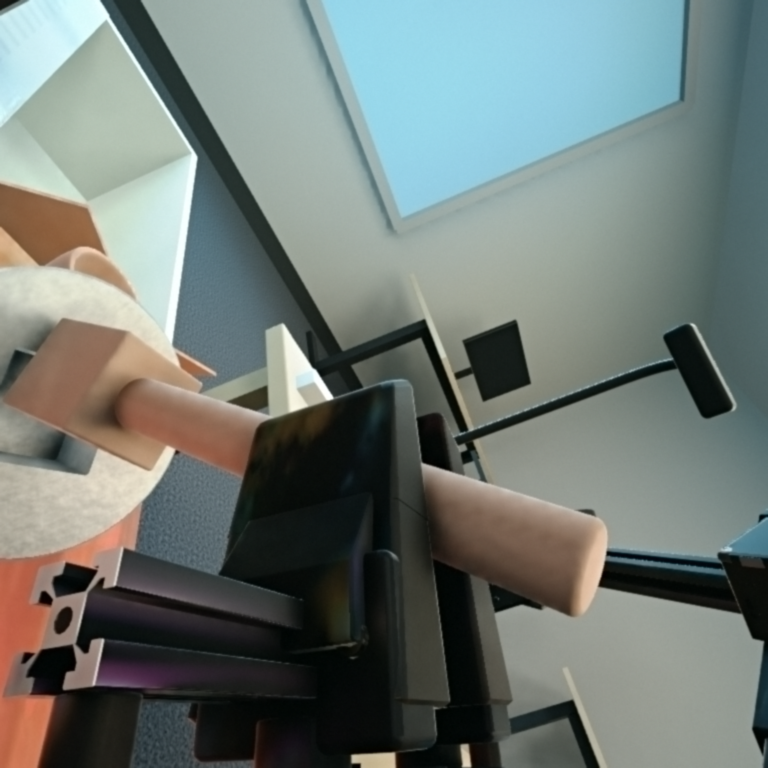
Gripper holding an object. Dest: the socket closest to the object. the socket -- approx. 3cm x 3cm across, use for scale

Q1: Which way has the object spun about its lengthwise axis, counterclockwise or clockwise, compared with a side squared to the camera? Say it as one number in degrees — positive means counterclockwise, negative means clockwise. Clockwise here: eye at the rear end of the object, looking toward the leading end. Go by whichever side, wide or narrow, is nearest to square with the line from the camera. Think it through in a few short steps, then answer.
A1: Across its leading end, its midline runs from (45, 423) to (101, 342)
Square to the camera, that would run from (54, 427) to (93, 338)
So it's rolled about 11° clockwise
Final answer: -11
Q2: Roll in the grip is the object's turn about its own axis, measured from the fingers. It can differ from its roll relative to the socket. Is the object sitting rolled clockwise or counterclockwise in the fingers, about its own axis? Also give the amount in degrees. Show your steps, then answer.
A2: Across its leading end, its midline runs from (45, 423) to (101, 342)
Square in the fingers, that would run from (47, 424) to (100, 342)
So it's rolled about 2° clockwise
Final answer: Clockwise, 2°
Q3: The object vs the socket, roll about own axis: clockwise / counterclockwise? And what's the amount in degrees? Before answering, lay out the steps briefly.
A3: Across its leading end, its midline runs from (45, 423) to (101, 342)
Matched to the socket, that would run from (56, 427) to (92, 338)
So it's rolled about 13° clockwise
Final answer: Clockwise, 13°
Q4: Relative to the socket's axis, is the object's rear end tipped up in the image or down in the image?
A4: Down
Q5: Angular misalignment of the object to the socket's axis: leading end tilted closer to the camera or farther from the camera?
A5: Closer
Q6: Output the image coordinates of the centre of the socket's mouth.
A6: (54, 415)
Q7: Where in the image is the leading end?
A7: (74, 382)
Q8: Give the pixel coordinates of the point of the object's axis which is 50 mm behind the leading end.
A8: (183, 418)
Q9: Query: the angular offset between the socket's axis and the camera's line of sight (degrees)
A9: 23°
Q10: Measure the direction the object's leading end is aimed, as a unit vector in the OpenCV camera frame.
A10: [-0.81, -0.17, 0.56]
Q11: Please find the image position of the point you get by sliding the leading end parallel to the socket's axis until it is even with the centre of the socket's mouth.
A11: (69, 380)
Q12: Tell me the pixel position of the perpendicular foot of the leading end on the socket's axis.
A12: (59, 416)
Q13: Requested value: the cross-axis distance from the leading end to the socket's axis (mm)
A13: 10.2 mm
